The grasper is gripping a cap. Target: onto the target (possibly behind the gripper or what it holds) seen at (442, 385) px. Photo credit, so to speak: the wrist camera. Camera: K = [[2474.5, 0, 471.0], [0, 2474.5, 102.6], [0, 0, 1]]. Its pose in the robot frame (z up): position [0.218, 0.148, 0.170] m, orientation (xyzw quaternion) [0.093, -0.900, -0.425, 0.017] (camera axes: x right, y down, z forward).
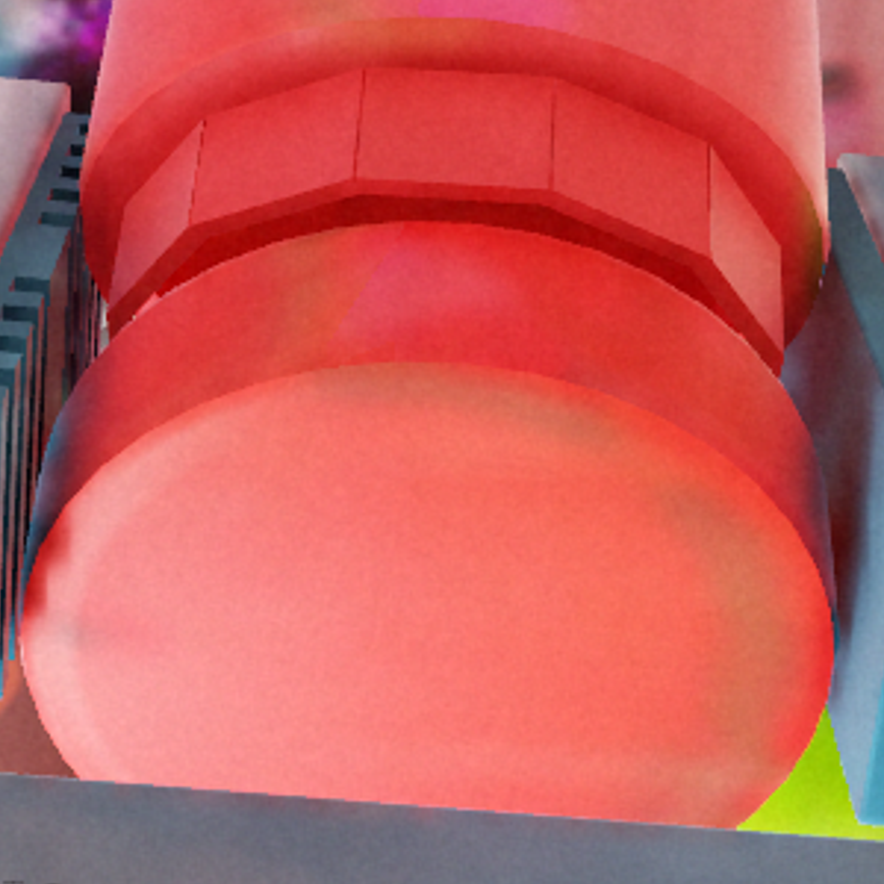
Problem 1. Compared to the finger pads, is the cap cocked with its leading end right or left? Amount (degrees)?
0.0°

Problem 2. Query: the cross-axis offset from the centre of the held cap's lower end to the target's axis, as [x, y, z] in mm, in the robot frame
[0.7, -5.0, 0.0]

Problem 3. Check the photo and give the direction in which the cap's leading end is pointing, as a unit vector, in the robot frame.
[-0.02, 0.26, -0.97]

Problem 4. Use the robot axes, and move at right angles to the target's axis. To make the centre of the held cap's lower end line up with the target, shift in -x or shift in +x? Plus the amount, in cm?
+x, 0.1 cm

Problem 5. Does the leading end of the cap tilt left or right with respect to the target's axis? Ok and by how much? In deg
Left, 1.0°

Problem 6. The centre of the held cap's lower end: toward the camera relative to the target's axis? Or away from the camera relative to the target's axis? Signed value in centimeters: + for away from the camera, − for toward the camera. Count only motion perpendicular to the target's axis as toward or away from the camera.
+0.5

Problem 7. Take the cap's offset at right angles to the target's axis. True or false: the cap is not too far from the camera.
False

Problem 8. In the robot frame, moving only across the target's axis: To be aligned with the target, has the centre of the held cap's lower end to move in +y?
No

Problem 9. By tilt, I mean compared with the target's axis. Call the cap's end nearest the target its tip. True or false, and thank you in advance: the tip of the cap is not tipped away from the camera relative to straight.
False

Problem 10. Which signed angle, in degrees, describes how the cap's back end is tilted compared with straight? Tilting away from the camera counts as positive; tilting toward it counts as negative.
-15.1°

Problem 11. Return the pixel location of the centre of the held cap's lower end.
(433, 521)

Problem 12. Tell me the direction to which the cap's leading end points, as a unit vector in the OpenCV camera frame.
[0.02, -0.58, 0.82]

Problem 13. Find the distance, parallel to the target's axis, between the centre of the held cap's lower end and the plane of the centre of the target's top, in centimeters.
0.7 cm

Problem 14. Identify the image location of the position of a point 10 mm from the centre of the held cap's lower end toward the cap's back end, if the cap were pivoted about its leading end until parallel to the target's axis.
(423, 672)

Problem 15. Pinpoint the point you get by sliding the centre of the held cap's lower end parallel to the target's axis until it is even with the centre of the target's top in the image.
(439, 429)
